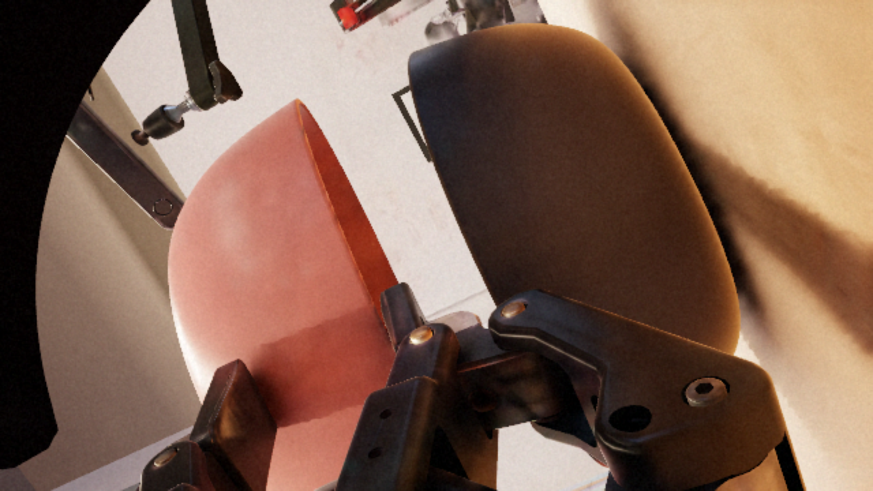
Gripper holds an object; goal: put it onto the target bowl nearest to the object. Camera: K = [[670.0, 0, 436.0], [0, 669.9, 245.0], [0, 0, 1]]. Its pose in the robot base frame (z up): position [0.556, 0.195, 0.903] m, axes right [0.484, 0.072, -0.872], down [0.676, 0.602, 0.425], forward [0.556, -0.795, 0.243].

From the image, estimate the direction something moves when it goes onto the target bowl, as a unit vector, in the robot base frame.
[0.00, 0.00, -1.00]
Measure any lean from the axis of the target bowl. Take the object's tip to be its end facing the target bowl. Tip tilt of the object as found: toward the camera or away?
As found, the tip is tilted 15.8° away from the camera.
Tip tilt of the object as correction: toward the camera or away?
As correction, the tip should be tilted 15.8° toward the camera.
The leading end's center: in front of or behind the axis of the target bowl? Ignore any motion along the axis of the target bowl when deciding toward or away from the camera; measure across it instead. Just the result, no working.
in front
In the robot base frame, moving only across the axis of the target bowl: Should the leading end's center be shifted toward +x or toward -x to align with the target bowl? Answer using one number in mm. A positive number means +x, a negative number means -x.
12.6
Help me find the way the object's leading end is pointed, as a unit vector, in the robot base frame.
[0.18, -0.21, -0.96]
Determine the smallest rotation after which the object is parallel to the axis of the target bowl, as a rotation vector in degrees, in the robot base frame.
[12, 10, 0]
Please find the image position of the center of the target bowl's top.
(518, 252)
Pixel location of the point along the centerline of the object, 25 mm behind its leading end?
(338, 335)
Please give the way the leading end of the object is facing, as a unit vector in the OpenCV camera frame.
[0.91, -0.41, 0.03]
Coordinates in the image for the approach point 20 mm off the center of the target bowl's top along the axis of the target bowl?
(472, 273)
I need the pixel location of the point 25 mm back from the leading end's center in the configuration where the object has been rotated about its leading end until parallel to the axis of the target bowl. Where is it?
(343, 333)
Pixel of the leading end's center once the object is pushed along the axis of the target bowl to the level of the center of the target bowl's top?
(510, 255)
